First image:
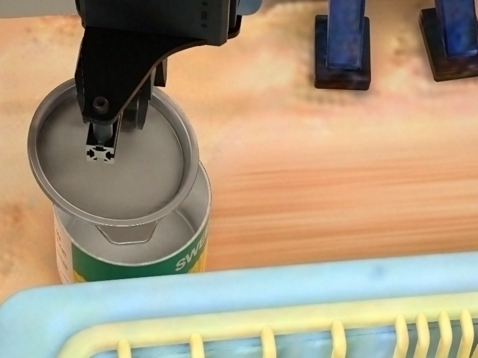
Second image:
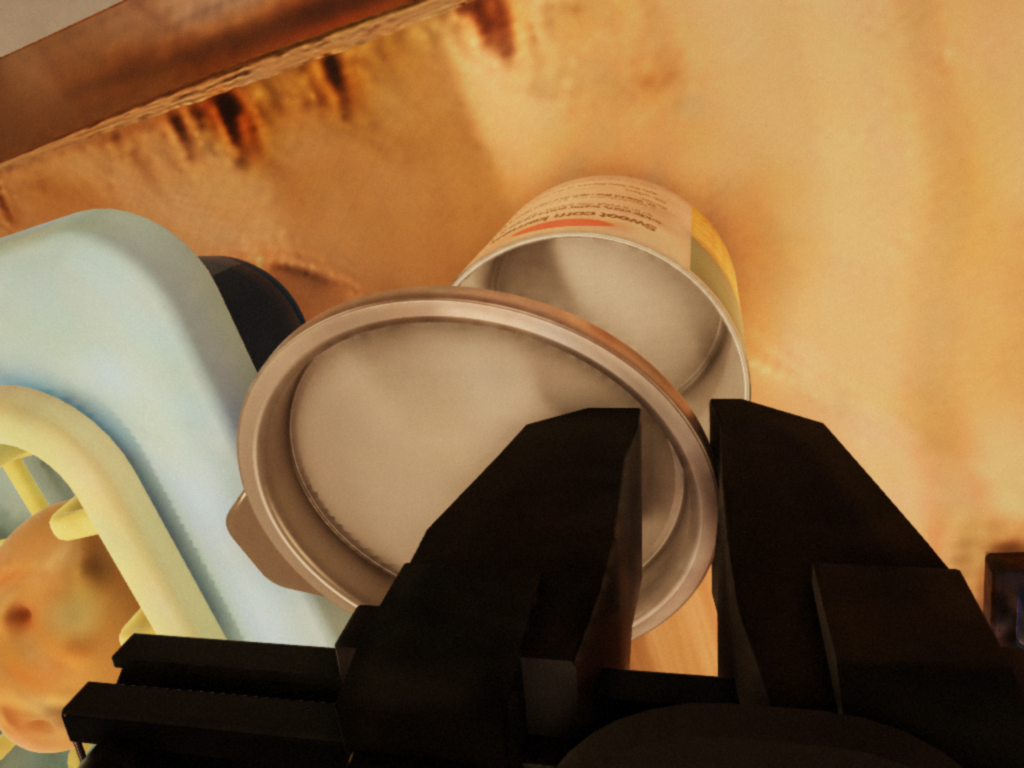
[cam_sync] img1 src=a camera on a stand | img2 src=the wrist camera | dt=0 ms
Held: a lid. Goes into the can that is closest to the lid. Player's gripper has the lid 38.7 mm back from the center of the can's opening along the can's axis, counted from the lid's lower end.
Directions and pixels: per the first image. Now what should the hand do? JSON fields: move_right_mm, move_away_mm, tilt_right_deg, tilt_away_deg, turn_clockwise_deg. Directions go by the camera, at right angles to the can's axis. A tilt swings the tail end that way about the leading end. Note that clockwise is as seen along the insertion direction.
{"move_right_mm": 8.2, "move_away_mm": 6.2, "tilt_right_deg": -11, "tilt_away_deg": 1, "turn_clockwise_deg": 0}

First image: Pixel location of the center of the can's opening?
(132, 194)

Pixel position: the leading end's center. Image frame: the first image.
(109, 159)

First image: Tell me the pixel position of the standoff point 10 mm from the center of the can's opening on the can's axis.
(132, 182)

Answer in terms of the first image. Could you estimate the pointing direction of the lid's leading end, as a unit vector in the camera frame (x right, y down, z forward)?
[-0.25, 0.45, 0.86]

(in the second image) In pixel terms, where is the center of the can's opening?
(577, 395)

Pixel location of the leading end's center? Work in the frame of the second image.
(483, 465)

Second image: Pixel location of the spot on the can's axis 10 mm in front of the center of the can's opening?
(569, 420)

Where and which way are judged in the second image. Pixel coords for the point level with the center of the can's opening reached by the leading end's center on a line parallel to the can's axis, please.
(534, 358)

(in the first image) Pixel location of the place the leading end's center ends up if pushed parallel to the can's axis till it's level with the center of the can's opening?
(110, 209)
